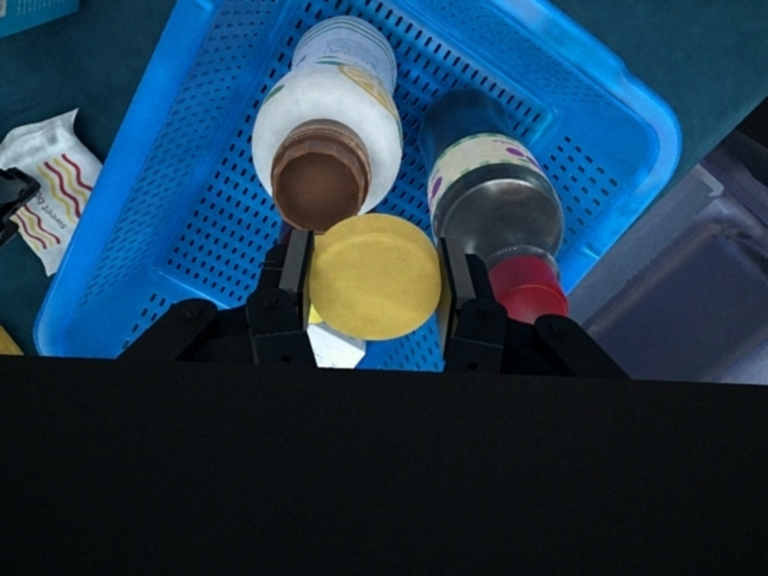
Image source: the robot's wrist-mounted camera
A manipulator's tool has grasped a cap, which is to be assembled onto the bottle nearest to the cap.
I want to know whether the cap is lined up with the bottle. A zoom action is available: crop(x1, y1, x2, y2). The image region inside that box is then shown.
crop(190, 60, 540, 410)
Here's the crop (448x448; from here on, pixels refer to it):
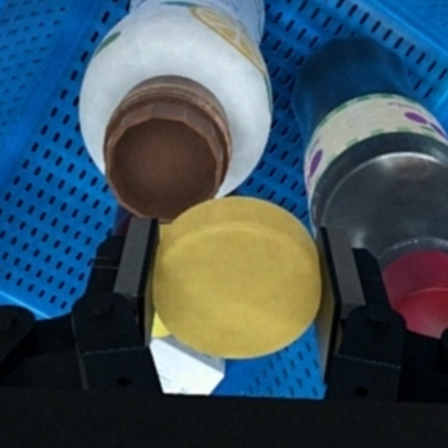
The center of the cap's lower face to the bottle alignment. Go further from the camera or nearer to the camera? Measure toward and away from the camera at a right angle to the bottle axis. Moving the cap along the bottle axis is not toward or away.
nearer
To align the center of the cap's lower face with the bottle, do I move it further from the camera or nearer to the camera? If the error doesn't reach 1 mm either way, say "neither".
nearer
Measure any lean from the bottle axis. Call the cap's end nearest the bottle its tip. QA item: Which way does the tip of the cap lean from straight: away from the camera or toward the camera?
The tip leans 7° toward the camera.
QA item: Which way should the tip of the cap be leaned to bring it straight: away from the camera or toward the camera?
The tip should be leaned 7° away from the camera.
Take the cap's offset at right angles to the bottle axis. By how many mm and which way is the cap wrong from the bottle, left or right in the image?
23 mm right
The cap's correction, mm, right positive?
-23 mm
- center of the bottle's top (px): (163, 170)
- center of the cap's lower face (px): (237, 264)
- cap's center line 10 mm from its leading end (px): (236, 288)
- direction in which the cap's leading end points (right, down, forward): [0.00, -0.60, 0.80]
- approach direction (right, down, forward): [0.00, -0.50, 0.86]
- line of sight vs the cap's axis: 35°
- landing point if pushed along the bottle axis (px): (238, 191)
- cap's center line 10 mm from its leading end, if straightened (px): (236, 284)
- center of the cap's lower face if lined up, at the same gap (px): (147, 239)
